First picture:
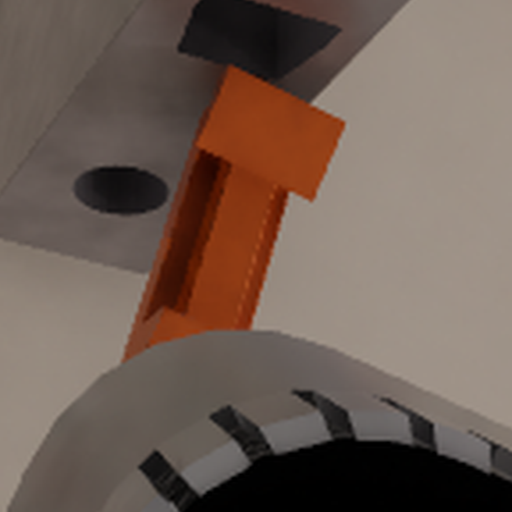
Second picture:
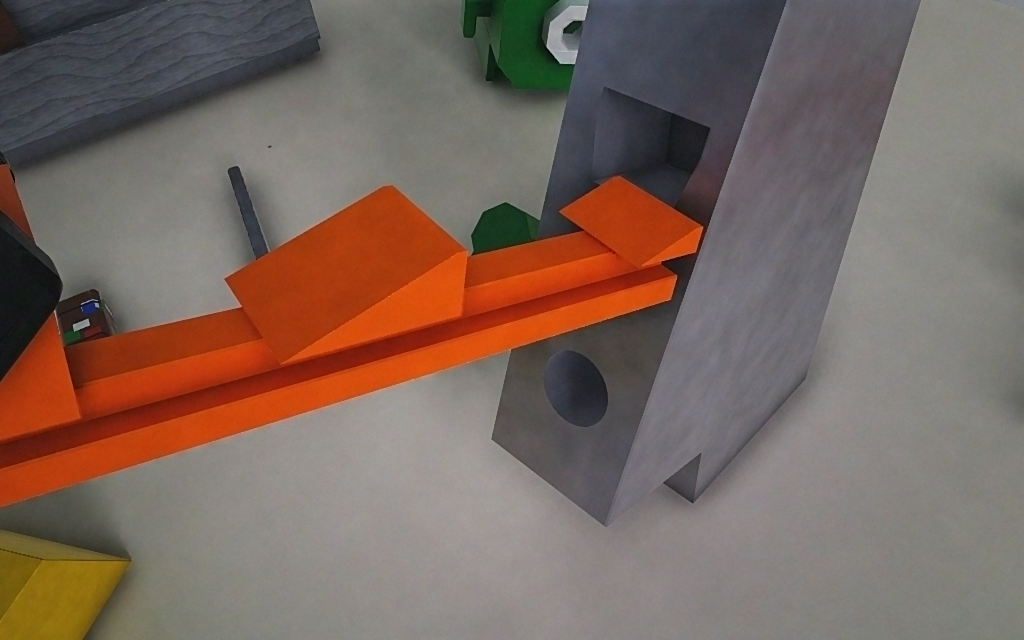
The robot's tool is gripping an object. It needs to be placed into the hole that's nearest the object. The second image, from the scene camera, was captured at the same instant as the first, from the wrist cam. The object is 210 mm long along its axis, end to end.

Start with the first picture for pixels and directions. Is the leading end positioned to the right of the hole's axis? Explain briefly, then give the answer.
Leading end at (266, 114), hole at (251, 37)
Gap along the axis ≈ 4.2 mm
Pushed straight in, it lands at (267, 91)
Its miss has a component of 16.5 px to the right
Scale that way ≈ 6.6 px/mm
Offset = 16.5 / 6.6 = 2.5 mm
So: Yes
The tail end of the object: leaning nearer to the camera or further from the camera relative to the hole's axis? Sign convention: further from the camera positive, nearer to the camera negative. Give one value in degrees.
-1
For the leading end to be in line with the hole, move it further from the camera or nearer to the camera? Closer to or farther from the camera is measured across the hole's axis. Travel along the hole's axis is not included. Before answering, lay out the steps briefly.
The first picture: leading end at (266, 114), hole at (251, 37)
The second picture: leading end at (649, 240), hole at (641, 153)
Let g be the gap along the axis, d the offset away from the first picture's camera, and s the offset to the right in the first picture
s ≈ 2.5 mm
In the first picture it looks 11.7 mm out along the axis: 0.81 g + 0.58 d = 11.7
In the second picture it looks 14.4 mm across the axis (down is positive): 1.0 d + 0.08 s = 14.4
Solving: g = 4.3 mm, d = 14.2 mm
So: Nearer
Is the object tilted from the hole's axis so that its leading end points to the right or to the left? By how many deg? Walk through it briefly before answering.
Leading end at (266, 114)
30 mm back along its center line: (217, 279)
If it were straight, that would be at (264, 287)
The difference has a component of 46.9 px to the left
At about 6.9 px/mm, that's 46.9 / 6.9 = 6.8 mm
Its tail end leans asin(6.8 / 30) = 13° that way, so its leading end points to the right
So: 13° right
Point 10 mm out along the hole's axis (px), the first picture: (250, 93)
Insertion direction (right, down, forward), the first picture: [0.06, -0.85, 0.53]
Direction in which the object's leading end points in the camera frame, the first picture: [0.29, -0.81, 0.51]
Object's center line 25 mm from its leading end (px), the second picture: (531, 269)
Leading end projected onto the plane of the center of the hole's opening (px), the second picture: (662, 235)
